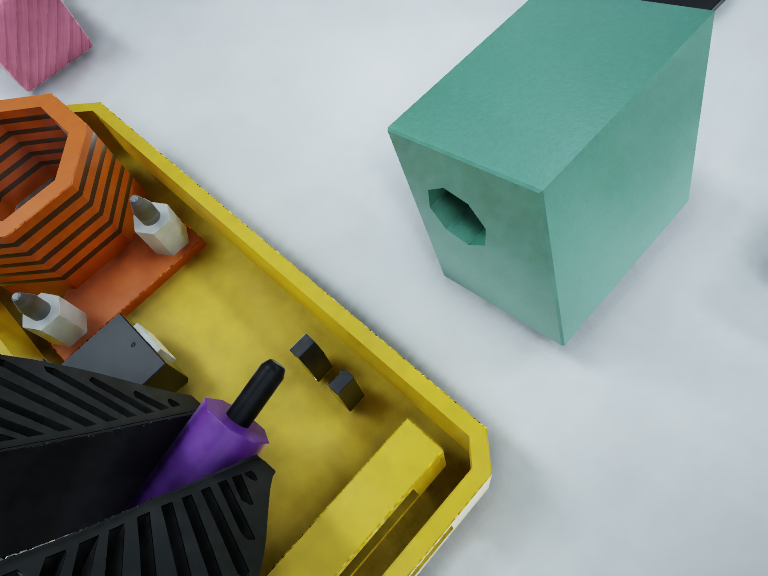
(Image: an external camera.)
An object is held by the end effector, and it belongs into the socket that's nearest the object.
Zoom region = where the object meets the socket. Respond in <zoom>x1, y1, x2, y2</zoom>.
<zoom>100, 110, 550, 560</zoom>
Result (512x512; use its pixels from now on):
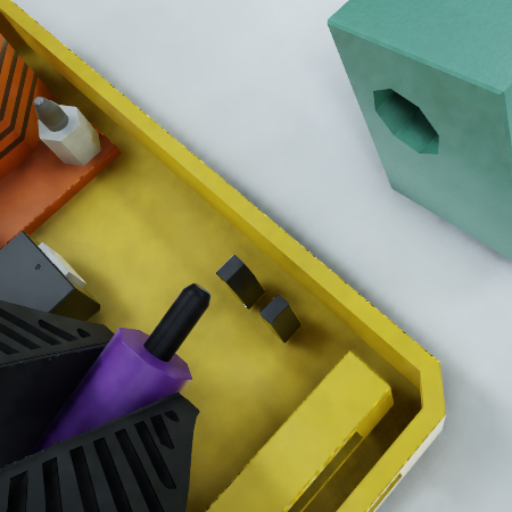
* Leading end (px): [202, 288]
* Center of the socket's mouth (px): [405, 122]
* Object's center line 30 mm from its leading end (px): [110, 417]
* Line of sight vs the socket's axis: 66.0°
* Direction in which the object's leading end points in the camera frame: [0.58, -0.81, 0.05]
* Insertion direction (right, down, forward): [0.69, -0.69, 0.24]
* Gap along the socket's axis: 53.7 mm
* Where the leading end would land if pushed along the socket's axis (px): [386, 107]
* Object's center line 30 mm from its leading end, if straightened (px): [82, 406]
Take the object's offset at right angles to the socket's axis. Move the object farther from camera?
No
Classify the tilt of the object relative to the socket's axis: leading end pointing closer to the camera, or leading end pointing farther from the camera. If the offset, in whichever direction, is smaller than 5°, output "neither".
Closer
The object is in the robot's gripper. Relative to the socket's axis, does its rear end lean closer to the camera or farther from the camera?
Farther
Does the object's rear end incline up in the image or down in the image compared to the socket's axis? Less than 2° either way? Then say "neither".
Down
